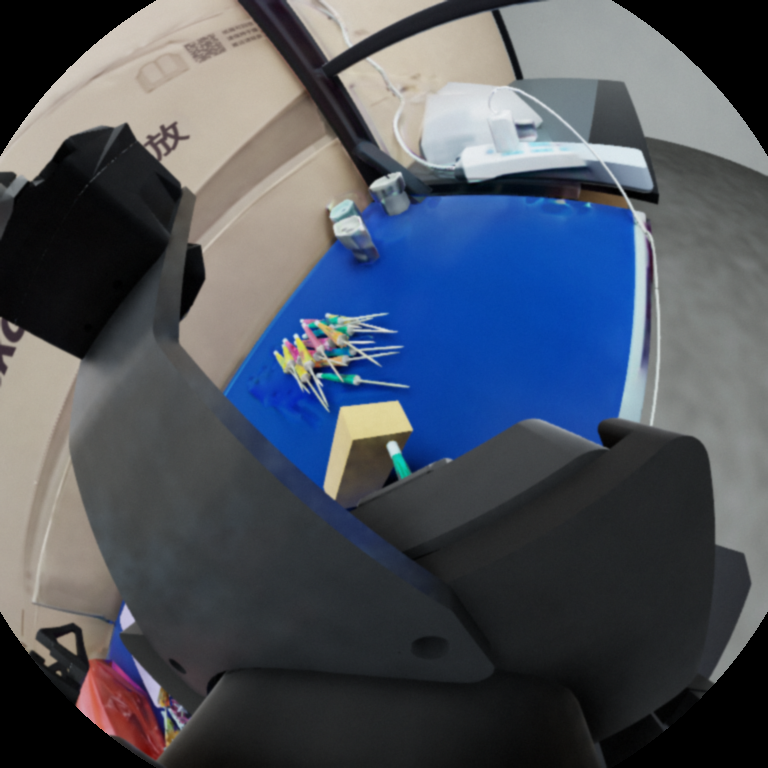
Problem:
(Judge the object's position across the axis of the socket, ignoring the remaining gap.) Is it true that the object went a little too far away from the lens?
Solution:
No
